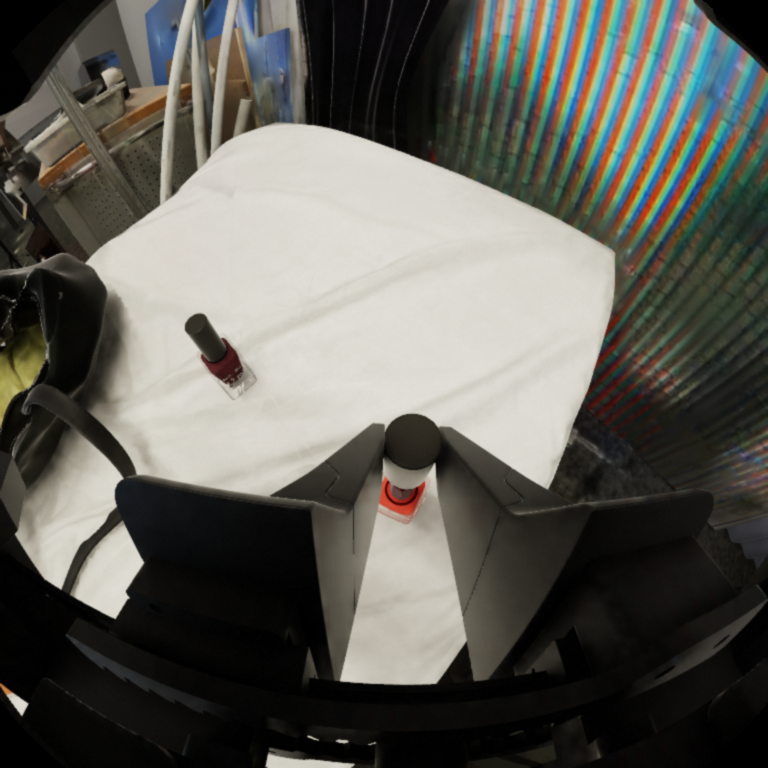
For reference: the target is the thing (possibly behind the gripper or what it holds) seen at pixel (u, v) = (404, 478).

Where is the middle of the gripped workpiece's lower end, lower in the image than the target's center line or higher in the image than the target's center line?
lower

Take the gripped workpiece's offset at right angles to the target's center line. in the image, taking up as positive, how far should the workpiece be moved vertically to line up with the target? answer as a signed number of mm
+2 mm

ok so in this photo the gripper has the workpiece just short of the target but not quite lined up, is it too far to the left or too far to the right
too far to the left

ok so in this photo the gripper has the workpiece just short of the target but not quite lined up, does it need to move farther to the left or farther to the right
farther to the right

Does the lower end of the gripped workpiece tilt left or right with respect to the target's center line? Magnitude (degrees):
0°

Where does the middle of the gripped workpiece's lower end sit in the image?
(406, 467)

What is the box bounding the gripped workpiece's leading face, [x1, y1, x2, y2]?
[384, 446, 428, 489]

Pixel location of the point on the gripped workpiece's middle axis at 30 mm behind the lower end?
(412, 445)

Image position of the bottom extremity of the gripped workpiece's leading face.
(406, 489)

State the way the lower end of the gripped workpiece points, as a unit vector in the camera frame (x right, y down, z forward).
[0.01, 0.45, 0.89]

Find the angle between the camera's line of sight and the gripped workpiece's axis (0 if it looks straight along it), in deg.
13°

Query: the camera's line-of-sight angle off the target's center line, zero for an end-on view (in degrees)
12°

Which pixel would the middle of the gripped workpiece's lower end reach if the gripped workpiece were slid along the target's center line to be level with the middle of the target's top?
(402, 482)
